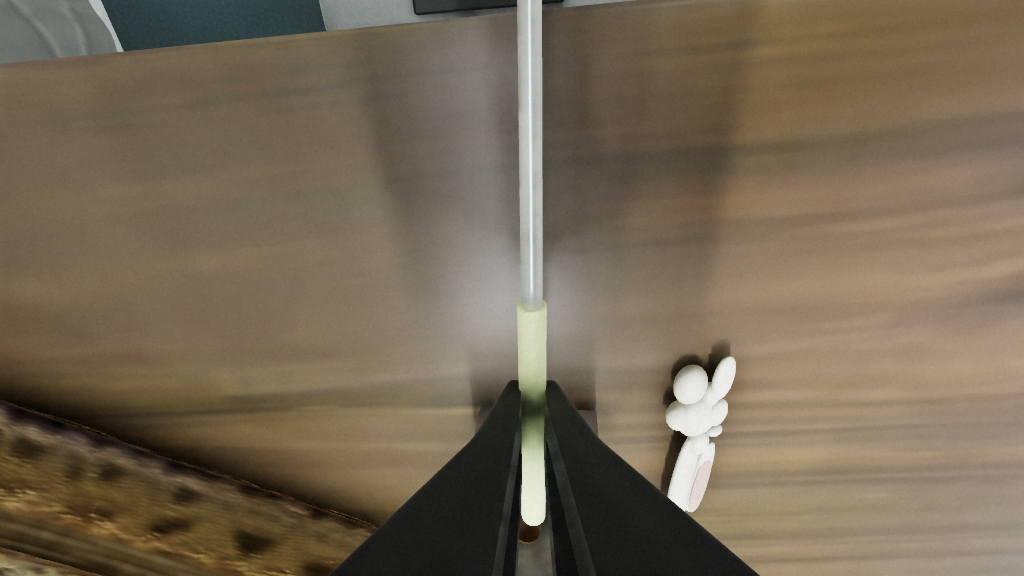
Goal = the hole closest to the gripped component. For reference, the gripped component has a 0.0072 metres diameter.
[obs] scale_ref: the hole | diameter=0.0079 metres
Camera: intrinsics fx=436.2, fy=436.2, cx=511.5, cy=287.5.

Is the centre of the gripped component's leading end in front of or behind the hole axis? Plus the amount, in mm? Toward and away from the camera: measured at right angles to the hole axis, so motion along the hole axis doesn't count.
0.2 mm in front
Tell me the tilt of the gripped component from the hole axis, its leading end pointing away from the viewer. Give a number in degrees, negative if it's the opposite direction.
4
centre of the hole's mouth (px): (527, 530)
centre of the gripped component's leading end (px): (533, 517)
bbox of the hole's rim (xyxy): [515, 518, 540, 542]
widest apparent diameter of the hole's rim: 26 px
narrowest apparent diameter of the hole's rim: 24 px
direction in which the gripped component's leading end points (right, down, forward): [0.03, 0.84, 0.54]
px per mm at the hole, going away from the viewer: 3.1
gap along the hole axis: 6.4 mm
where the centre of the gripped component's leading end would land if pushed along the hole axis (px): (533, 530)
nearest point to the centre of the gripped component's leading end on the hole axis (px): (527, 517)
